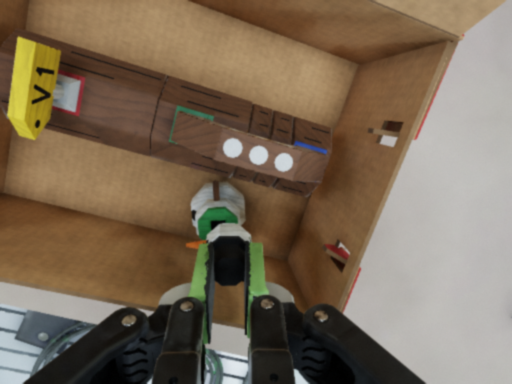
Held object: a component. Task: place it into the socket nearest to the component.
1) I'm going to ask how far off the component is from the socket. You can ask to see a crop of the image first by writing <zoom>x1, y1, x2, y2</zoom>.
<zoom>170, 190, 270, 290</zoom>
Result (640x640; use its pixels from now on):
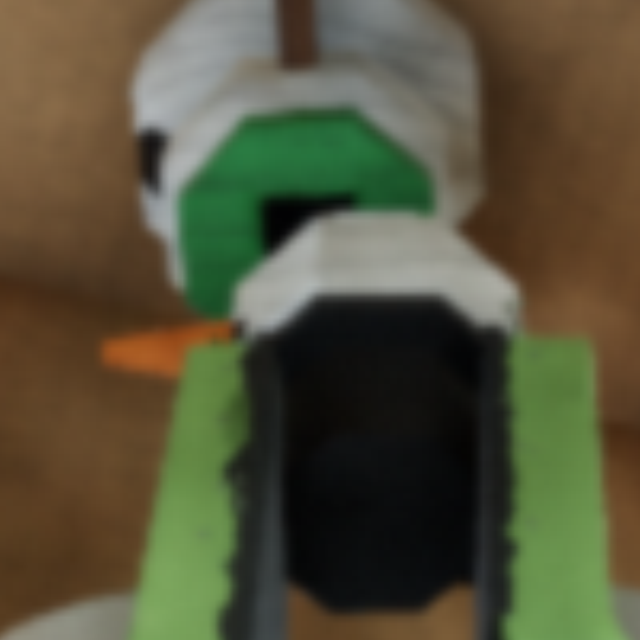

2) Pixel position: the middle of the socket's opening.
[309, 243]

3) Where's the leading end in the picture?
[374, 234]

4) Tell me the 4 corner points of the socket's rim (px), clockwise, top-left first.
[251, 198], [358, 190], [365, 288], [260, 297]

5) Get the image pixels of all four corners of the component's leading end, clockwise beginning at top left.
[339, 203], [411, 204], [409, 265], [338, 265]

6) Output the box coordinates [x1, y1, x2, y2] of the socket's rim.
[251, 190, 365, 297]

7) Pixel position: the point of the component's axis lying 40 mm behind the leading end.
[377, 502]

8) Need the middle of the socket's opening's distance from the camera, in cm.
20.2 cm

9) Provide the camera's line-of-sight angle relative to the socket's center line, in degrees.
21 deg

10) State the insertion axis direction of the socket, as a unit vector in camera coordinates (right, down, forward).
[-0.11, -0.26, 0.96]

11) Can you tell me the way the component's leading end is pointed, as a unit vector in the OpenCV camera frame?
[-0.08, -0.42, 0.91]

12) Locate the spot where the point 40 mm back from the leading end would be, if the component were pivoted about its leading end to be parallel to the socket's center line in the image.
[388, 427]

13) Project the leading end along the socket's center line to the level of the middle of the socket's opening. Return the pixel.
[373, 210]

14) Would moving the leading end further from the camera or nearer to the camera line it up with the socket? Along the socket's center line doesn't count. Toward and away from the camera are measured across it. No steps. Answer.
further

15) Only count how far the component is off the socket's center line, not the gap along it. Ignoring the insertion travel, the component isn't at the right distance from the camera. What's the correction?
Move it farther from the camera.

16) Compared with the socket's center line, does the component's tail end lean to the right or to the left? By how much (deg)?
left, 1 deg

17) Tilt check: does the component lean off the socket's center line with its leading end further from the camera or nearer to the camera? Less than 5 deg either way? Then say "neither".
nearer

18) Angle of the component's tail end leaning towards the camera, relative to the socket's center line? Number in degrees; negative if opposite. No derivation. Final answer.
-9

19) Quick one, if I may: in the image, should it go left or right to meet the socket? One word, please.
left

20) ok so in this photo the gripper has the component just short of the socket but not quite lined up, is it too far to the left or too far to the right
too far to the right
